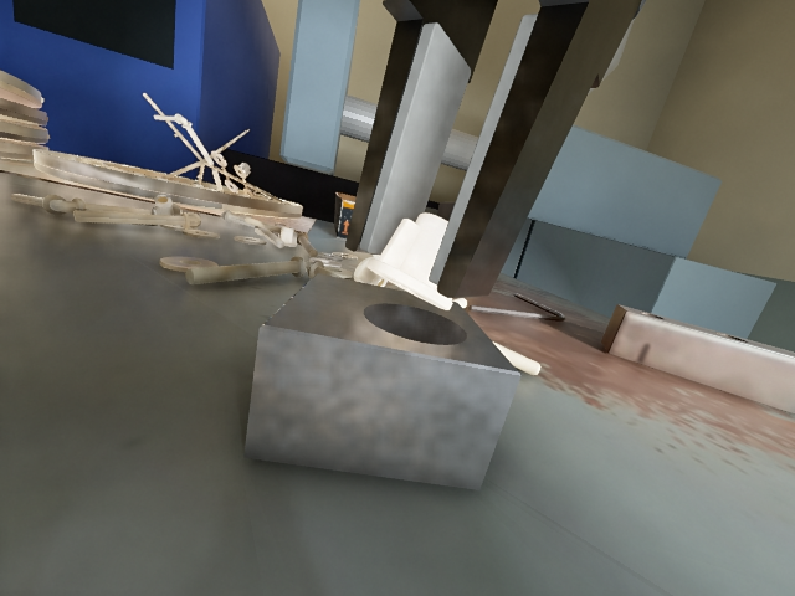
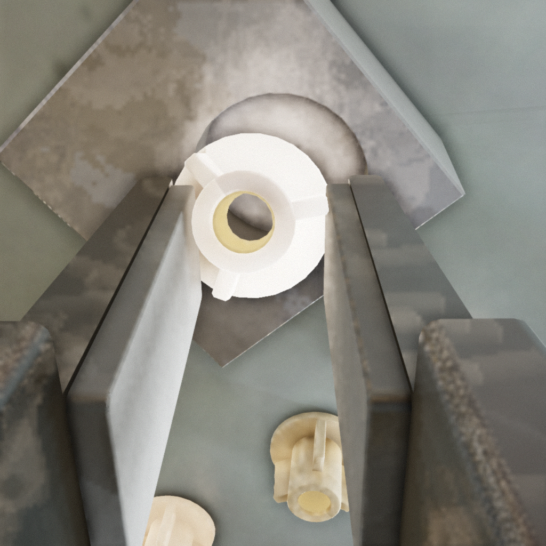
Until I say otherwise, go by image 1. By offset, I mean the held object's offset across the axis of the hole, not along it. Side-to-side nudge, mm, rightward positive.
4 mm

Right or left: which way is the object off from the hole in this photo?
It's off to the left.

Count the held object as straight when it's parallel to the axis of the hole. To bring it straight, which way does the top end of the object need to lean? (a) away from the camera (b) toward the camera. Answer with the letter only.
b

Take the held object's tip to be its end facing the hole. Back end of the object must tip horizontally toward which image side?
Left

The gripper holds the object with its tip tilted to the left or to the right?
The tip is tilted to the left.
